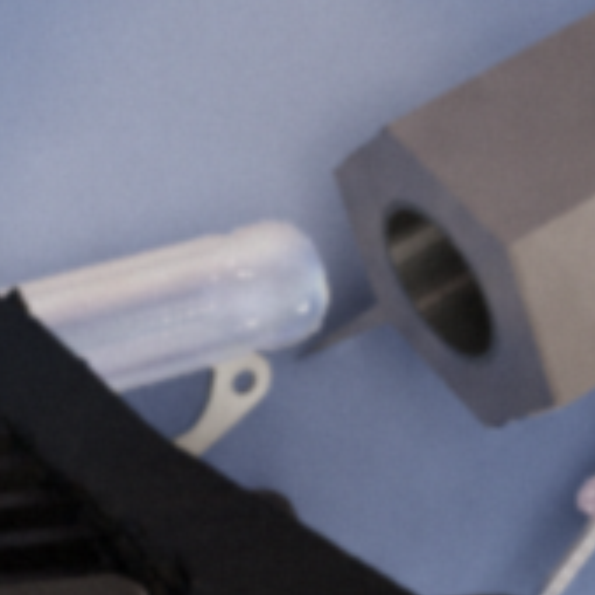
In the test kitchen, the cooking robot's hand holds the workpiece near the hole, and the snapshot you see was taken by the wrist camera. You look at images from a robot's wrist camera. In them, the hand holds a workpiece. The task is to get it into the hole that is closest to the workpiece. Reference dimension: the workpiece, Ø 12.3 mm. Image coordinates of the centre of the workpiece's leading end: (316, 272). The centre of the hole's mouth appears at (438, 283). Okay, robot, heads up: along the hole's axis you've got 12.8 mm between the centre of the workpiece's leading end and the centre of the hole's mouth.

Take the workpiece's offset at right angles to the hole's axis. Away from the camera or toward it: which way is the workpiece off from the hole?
toward

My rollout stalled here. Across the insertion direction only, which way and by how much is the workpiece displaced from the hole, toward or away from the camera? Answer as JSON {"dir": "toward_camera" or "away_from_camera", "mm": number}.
{"dir": "toward_camera", "mm": 5.3}

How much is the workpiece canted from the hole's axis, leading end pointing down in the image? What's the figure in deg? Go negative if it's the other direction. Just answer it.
14

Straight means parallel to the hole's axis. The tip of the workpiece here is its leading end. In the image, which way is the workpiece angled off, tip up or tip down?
Tip down

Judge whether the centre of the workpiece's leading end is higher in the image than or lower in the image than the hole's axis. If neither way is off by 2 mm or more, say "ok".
higher

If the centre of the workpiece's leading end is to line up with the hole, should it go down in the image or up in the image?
down
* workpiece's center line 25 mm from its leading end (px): (79, 335)
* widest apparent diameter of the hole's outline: 168 px
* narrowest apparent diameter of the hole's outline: 65 px
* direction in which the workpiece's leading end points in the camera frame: [0.95, -0.23, 0.22]
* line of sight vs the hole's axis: 67 degrees
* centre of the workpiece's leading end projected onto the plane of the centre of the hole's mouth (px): (420, 213)
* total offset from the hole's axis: 8.8 mm
